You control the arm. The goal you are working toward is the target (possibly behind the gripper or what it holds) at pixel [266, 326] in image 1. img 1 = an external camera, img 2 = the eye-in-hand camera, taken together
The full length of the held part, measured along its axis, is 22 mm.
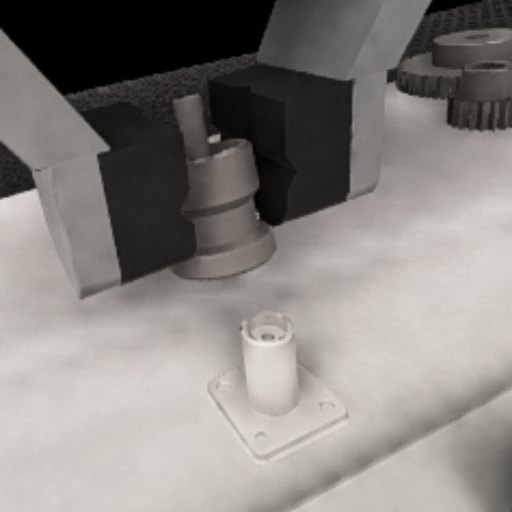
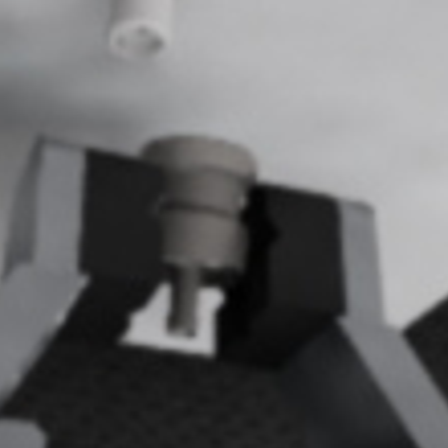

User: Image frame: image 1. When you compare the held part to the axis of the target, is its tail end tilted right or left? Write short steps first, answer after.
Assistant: Leading end at (222, 258)
20 mm back along its center line: (189, 114)
If it were straight, that would be at (204, 116)
The difference has a component of 16.1 px left
At about 8.11 px/mm, that's 16.1 / 8.11 = 2.0 mm
Its tail end leans asin(2.0 / 20) = 6° that way, so its leading end points right
Final answer: left

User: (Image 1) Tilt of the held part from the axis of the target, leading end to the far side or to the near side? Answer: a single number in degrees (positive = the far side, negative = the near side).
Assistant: -11

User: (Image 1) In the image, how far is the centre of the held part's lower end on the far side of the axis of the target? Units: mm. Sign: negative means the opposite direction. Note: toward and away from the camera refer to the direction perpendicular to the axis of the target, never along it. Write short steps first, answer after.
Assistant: Image 1: leading end at (222, 258), target at (266, 326)
Image 2: leading end at (199, 156), target at (138, 42)
Let g be the gap along the axis, d the offset away from image 1's camera, and s the offset to the right in image 1
s ≈ -5.4 mm
In image 1 it looks 9.1 mm out along the axis: 0.77 g + 0.64 d + 0.03 s = 9.1
In image 2 it looks 8.1 mm across the axis (right is positive): -0.7 d - 0.71 s = 8.1
Solving: g = 17.1 mm, d = -6.1 mm
Final answer: -6.1
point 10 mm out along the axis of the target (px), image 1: (262, 274)
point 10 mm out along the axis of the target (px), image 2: (135, 106)
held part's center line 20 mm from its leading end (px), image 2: (182, 317)
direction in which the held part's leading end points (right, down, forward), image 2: [0.09, -0.94, 0.33]
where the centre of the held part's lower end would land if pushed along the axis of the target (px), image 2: (201, 43)
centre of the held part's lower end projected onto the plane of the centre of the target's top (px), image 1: (234, 355)
